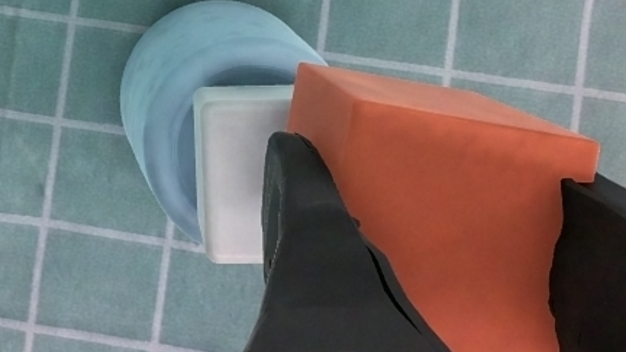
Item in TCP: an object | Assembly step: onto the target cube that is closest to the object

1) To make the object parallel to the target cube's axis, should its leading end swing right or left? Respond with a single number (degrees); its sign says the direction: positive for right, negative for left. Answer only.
1

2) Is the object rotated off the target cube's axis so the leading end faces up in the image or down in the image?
up

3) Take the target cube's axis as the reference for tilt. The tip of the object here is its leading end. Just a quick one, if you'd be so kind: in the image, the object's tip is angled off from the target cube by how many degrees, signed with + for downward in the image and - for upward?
-4°

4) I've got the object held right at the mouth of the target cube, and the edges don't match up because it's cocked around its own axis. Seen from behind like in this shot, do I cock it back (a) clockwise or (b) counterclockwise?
b

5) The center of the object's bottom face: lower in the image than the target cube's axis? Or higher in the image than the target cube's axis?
higher

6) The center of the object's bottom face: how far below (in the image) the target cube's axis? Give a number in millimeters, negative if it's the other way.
-6.3

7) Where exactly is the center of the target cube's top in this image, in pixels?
(284, 183)

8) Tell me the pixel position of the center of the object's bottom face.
(370, 162)

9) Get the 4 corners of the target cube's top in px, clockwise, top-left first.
(203, 105), (359, 101), (367, 264), (209, 265)

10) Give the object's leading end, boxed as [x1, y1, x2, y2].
[266, 60, 475, 265]

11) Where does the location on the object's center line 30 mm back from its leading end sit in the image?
(440, 226)

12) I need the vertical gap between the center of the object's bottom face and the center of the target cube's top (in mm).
6.7 mm

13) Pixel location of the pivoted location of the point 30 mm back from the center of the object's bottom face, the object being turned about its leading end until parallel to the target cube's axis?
(437, 212)

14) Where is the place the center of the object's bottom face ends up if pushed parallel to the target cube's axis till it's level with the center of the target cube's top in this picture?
(359, 154)
